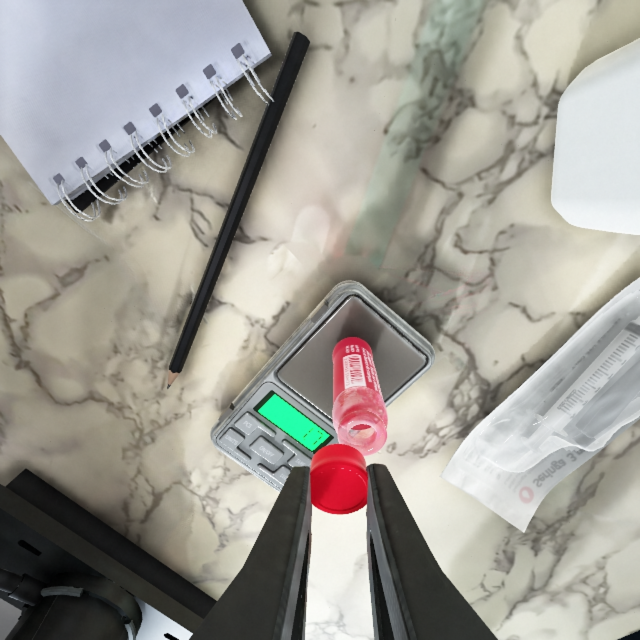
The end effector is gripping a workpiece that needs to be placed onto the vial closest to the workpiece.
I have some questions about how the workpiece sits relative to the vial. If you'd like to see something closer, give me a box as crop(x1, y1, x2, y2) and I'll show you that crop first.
crop(250, 390, 410, 550)
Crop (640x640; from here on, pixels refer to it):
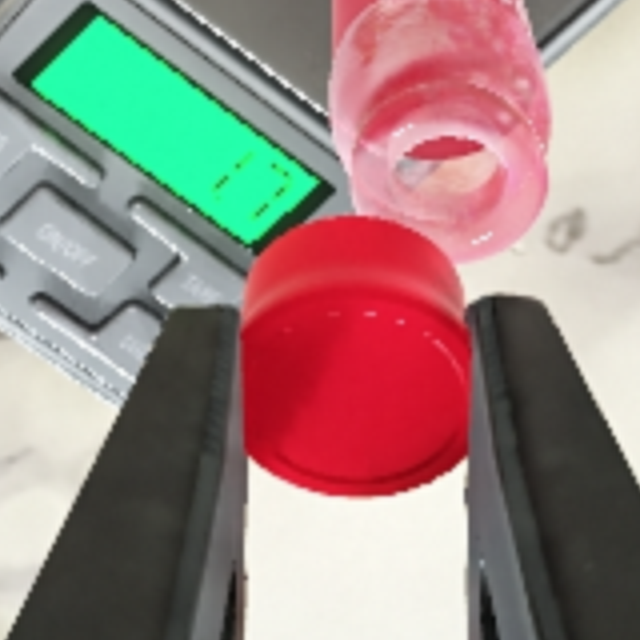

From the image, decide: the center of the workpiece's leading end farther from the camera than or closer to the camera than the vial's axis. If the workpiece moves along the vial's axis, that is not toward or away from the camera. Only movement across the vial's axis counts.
farther

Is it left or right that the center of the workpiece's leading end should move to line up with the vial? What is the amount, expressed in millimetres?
7.8 mm right

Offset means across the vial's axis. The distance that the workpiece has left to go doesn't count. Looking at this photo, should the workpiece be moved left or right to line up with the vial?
It should be moved right.

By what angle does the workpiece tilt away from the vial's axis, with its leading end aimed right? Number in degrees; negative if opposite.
0

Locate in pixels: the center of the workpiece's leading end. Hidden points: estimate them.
(353, 302)

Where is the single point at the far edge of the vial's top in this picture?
(454, 271)

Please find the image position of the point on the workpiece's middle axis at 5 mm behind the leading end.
(354, 355)

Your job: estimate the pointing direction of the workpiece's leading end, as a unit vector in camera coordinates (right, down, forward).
[0.04, -0.35, 0.94]

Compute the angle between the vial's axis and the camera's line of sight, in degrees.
39

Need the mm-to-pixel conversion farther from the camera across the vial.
10.5

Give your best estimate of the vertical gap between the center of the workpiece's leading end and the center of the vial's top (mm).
9.9

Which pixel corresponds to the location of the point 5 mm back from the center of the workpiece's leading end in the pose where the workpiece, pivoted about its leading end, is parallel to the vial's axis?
(355, 355)

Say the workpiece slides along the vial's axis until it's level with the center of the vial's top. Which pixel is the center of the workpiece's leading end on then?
(351, 210)
